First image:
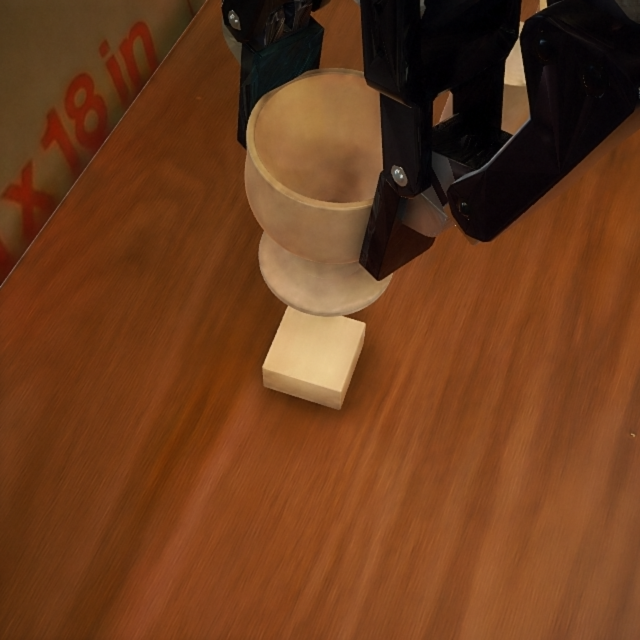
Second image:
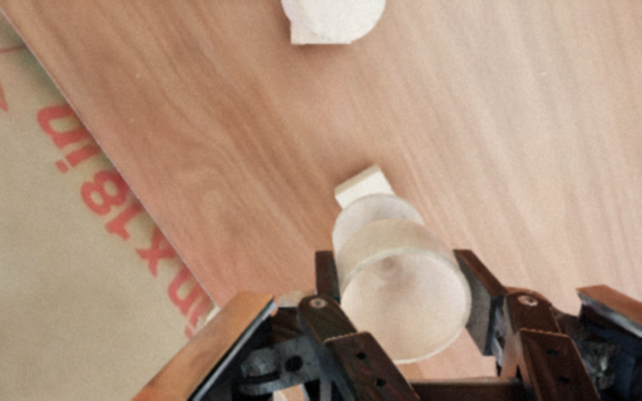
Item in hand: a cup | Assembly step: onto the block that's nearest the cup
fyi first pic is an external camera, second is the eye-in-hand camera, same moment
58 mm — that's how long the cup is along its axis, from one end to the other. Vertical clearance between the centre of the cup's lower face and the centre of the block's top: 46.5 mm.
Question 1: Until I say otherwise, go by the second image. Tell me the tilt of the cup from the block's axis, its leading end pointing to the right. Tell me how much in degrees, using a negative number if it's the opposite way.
-1

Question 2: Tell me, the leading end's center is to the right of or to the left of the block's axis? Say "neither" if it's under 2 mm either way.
neither

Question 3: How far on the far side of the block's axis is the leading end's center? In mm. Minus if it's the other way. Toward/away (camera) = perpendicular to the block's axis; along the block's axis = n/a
-4.6

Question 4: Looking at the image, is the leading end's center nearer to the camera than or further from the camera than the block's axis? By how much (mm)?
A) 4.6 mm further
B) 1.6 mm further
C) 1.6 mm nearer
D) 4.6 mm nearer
D
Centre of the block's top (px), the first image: (314, 344)
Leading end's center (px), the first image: (326, 259)
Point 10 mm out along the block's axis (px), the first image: (315, 330)
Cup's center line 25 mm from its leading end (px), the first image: (331, 211)
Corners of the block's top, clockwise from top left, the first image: (289, 298), (367, 322), (342, 392), (260, 367)
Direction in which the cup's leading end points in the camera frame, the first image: [-0.05, 0.49, 0.87]
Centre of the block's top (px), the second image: (369, 204)
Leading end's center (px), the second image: (377, 234)
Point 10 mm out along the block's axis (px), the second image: (371, 211)
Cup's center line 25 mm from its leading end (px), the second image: (386, 261)
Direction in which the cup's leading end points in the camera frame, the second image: [-0.03, -0.37, 0.93]
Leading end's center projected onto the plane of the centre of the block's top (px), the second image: (367, 197)
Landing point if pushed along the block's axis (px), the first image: (321, 334)

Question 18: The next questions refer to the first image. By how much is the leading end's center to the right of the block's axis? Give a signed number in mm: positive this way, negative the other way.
2.2

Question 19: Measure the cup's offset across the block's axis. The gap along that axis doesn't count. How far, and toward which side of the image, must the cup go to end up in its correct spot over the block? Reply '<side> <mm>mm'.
left 2.2mm

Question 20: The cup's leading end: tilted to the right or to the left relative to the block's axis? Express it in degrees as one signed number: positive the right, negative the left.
-1
